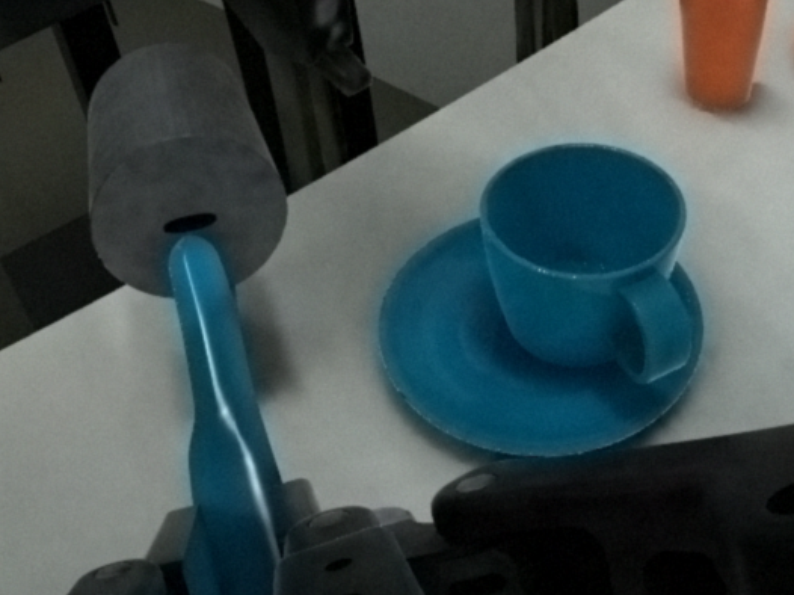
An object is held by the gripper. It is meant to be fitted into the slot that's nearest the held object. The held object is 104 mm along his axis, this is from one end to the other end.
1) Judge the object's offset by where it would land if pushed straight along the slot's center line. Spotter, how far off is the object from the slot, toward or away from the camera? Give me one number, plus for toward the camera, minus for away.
+1.9 mm
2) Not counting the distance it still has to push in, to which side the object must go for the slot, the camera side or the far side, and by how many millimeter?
To the far side, 1.9 mm.
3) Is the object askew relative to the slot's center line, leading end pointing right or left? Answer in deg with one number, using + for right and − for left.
-1
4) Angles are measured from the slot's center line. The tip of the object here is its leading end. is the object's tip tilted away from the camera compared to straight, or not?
no
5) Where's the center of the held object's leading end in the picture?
[188, 238]
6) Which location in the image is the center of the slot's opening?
[190, 223]
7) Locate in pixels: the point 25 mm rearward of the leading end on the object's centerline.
[207, 325]
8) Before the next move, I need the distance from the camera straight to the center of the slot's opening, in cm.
18.4 cm
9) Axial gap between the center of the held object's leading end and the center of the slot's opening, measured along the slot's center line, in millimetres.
8.2 mm
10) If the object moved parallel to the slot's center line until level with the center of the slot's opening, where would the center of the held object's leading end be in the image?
[184, 218]
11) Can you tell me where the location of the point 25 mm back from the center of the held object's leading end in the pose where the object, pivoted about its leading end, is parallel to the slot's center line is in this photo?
[202, 309]
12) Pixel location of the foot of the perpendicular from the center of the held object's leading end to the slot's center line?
[194, 243]
